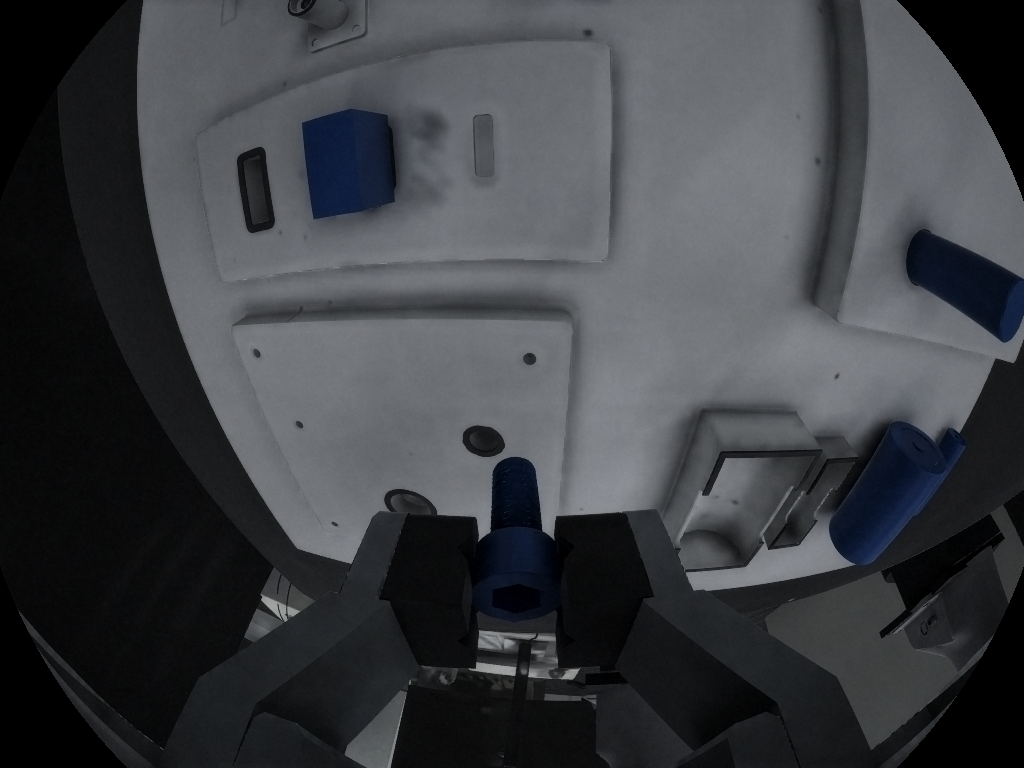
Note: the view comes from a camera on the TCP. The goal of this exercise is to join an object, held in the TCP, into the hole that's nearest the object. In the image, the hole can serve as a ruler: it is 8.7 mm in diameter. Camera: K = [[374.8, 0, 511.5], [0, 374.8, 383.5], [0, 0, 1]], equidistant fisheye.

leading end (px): (514, 472)
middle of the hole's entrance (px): (483, 441)
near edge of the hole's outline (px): (485, 431)
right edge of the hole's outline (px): (497, 445)
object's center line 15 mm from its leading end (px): (515, 528)
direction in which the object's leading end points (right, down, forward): [-0.01, -0.40, 0.91]
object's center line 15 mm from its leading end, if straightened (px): (503, 536)
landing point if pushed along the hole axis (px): (528, 379)
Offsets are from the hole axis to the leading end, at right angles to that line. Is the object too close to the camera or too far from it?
Too close
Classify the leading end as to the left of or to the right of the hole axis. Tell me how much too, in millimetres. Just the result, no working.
right, 8.6 mm
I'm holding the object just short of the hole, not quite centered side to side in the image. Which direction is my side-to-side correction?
Leftward.
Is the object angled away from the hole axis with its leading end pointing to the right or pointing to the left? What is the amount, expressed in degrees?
left, 5°
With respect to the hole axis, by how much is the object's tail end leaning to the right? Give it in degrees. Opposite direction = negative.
5
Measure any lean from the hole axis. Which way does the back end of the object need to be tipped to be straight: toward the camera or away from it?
The back end needs to be tipped away from the camera.
